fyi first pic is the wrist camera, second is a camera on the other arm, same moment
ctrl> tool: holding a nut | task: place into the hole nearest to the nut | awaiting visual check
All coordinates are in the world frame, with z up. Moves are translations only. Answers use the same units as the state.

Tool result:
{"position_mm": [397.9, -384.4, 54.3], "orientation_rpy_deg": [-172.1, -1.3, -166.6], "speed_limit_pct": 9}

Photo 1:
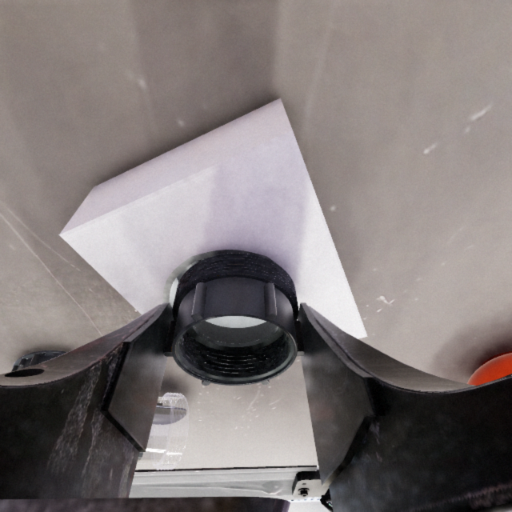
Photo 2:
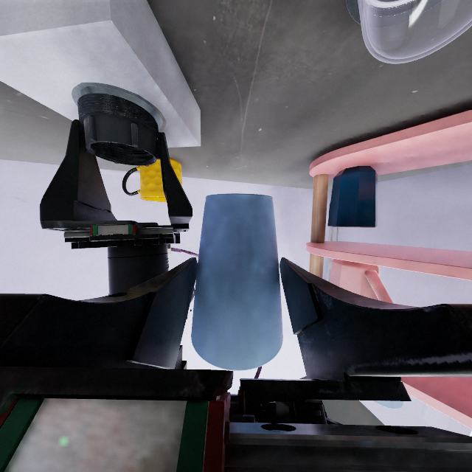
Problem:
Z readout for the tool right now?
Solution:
54.3 mm
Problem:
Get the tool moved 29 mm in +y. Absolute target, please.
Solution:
[397.9, -355.4, 54.3]
